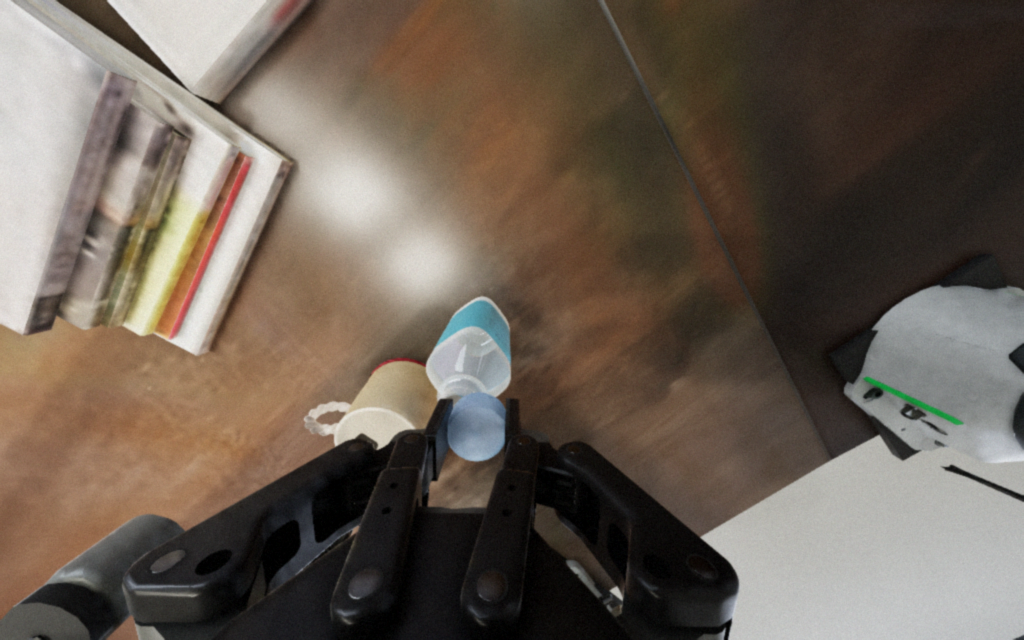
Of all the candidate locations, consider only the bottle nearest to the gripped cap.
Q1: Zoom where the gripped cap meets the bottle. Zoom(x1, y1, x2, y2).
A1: zoom(380, 320, 550, 490)
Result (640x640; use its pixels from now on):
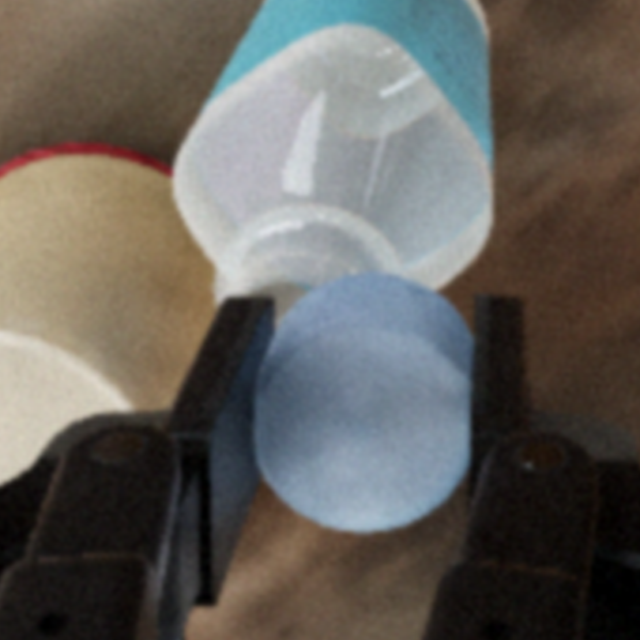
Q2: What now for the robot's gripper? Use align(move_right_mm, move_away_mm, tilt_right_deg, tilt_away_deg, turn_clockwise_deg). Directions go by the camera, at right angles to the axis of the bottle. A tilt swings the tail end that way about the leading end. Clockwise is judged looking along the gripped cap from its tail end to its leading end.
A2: align(-12.0, 6.6, 2, 12, 0)
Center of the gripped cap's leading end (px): (373, 374)
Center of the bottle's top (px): (295, 350)
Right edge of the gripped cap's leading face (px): (479, 394)
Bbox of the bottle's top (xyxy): [209, 274, 382, 422]
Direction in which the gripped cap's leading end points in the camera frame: [-0.02, -0.11, 0.99]
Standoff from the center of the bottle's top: 0.011 m
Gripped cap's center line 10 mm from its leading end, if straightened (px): (367, 421)
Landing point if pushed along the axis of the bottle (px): (380, 328)
